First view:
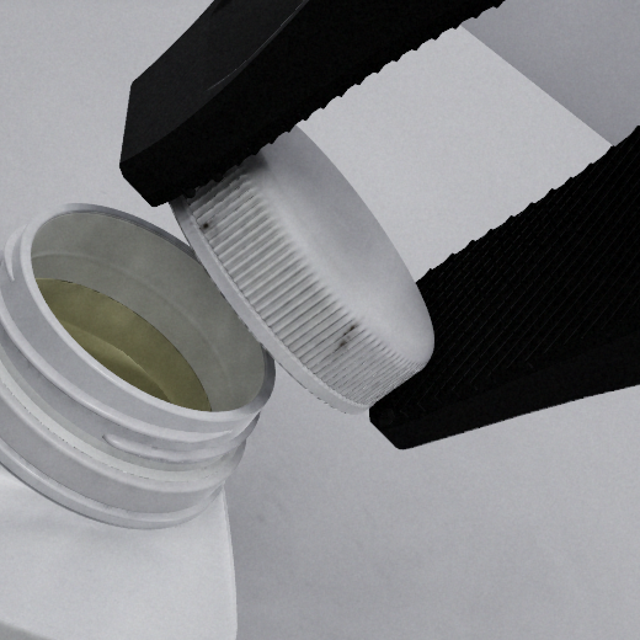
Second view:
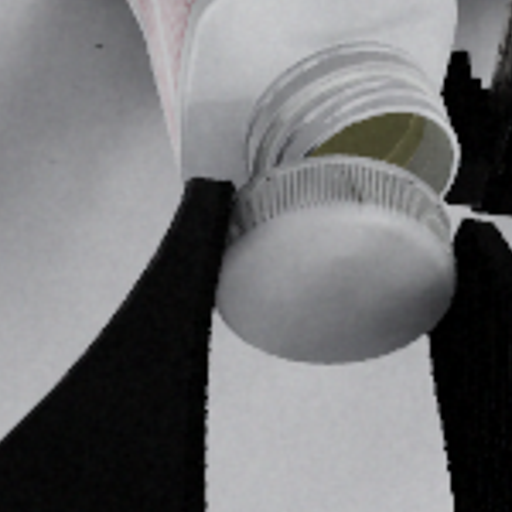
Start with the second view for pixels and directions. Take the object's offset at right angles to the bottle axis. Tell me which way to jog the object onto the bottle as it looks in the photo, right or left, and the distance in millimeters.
Right, 10.5 millimeters
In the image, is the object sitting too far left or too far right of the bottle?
Left
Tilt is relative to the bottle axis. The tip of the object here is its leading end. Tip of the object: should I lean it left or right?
Left.
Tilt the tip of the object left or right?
Left
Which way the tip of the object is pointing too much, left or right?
It points too much to the right.
